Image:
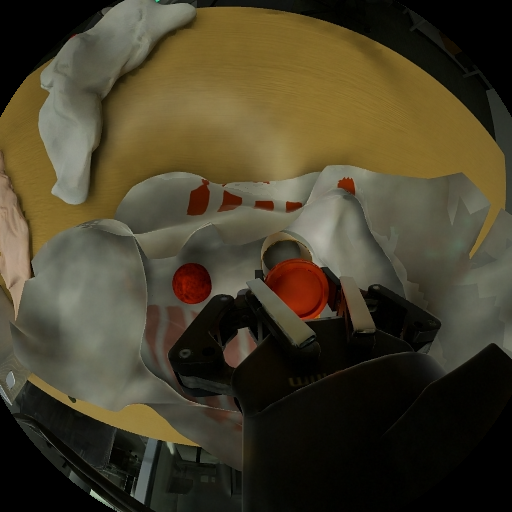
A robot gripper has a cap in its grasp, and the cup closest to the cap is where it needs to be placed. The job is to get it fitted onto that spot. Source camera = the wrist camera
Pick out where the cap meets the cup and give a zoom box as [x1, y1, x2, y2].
[220, 190, 370, 340]
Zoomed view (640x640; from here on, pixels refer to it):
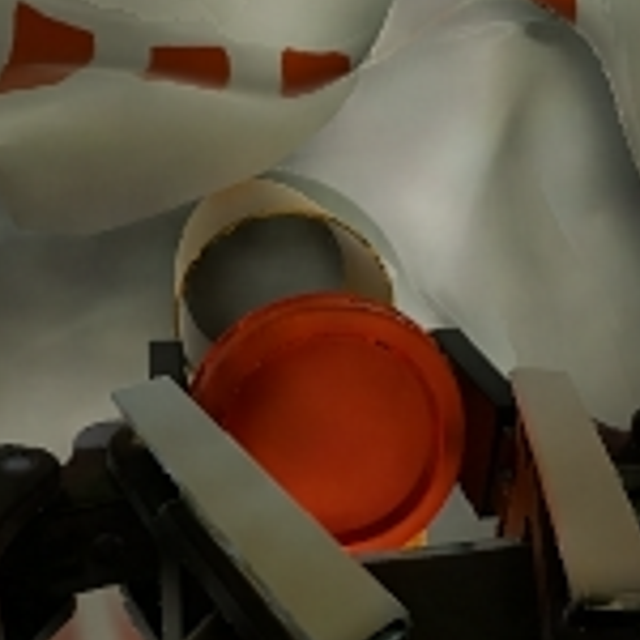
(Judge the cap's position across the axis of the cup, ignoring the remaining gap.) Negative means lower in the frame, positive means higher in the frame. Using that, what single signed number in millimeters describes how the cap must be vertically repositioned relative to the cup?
+15 mm
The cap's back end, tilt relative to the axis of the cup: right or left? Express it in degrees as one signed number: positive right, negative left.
-2
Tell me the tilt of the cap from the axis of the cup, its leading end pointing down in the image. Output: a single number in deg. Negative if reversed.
7
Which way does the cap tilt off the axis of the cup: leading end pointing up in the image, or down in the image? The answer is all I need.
Down
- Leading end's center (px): [324, 433]
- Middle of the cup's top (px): [287, 320]
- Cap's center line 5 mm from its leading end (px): [330, 441]
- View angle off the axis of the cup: 22°
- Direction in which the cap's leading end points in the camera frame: [-0.04, -0.14, 0.99]
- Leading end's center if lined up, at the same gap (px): [316, 359]
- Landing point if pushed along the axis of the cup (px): [296, 386]
